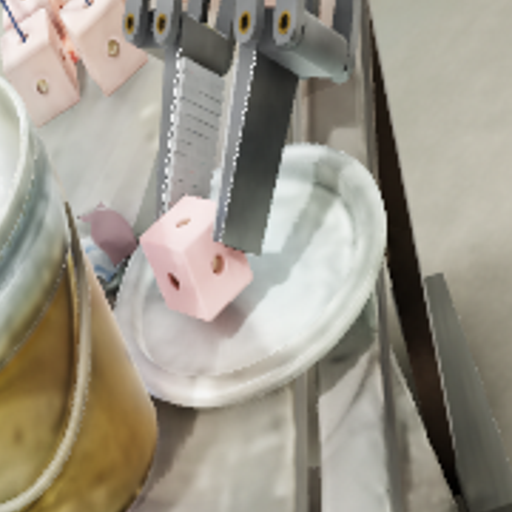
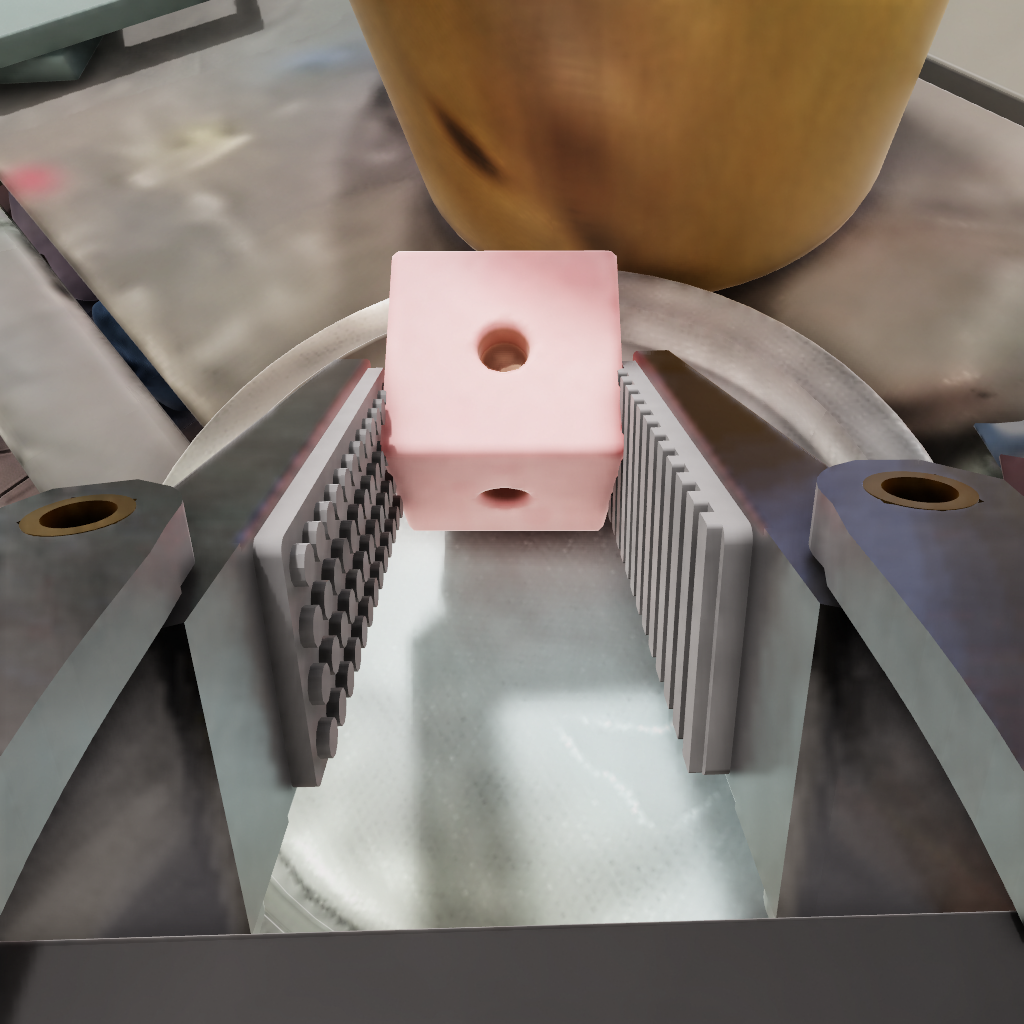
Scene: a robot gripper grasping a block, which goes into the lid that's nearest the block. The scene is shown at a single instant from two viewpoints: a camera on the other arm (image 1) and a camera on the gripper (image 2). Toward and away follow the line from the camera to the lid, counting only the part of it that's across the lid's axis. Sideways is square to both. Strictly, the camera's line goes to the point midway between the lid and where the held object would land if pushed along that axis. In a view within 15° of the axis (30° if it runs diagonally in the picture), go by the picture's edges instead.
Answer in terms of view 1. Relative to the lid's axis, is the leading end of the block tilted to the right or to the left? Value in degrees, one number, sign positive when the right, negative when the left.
-6

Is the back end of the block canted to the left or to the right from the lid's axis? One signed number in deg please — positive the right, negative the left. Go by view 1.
+6

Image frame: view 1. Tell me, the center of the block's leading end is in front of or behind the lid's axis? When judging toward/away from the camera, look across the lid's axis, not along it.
in front

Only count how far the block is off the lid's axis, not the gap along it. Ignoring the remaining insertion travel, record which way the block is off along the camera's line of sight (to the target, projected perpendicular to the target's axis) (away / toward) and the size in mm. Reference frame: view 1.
Toward, 12 mm

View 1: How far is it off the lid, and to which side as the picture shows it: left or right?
17 mm to the left

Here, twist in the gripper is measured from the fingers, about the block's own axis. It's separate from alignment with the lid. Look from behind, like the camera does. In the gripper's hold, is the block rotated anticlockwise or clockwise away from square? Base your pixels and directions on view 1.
It's rotated clockwise by 2 degrees.

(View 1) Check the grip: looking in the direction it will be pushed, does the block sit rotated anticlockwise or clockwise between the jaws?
It sits rotated clockwise between the jaws.

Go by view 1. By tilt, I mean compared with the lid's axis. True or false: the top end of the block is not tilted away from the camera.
False

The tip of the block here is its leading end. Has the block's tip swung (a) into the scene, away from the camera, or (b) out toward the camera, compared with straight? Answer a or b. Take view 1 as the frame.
b

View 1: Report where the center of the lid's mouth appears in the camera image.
(239, 266)

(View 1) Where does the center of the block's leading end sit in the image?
(210, 294)

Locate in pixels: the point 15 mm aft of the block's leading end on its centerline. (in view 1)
(197, 258)

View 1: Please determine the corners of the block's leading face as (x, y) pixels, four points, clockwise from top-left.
(167, 309), (212, 267), (254, 278), (208, 323)

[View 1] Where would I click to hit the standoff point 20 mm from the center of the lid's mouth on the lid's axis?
(220, 223)

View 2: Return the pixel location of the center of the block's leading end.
(506, 444)

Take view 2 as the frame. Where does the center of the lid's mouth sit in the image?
(526, 575)

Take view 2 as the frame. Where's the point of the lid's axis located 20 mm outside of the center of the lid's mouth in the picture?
(513, 509)

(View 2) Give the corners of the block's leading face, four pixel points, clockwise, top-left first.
(417, 363), (596, 362), (602, 532), (409, 532)

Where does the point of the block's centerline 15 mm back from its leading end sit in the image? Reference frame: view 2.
(505, 400)

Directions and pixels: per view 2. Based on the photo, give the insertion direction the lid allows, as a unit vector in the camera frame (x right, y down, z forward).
[0.10, 0.50, 0.86]

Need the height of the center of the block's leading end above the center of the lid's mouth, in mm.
5

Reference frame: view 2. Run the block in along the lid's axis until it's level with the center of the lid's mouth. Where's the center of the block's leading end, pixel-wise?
(509, 463)

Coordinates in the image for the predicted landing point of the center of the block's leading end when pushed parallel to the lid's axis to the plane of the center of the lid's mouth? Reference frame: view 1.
(215, 305)
